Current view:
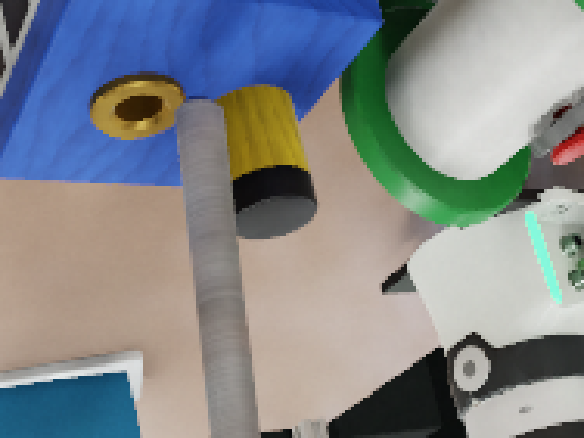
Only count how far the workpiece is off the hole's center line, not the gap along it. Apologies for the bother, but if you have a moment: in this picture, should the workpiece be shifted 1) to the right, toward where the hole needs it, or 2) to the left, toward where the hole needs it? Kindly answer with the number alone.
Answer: 2

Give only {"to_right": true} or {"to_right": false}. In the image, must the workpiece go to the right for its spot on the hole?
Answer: {"to_right": false}

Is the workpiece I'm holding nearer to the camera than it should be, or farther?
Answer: It's nearer than it should be.

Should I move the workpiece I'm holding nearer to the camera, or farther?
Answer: I should move it farther.

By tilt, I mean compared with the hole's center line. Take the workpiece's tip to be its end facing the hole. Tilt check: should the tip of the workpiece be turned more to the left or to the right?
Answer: left

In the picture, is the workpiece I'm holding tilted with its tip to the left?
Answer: No
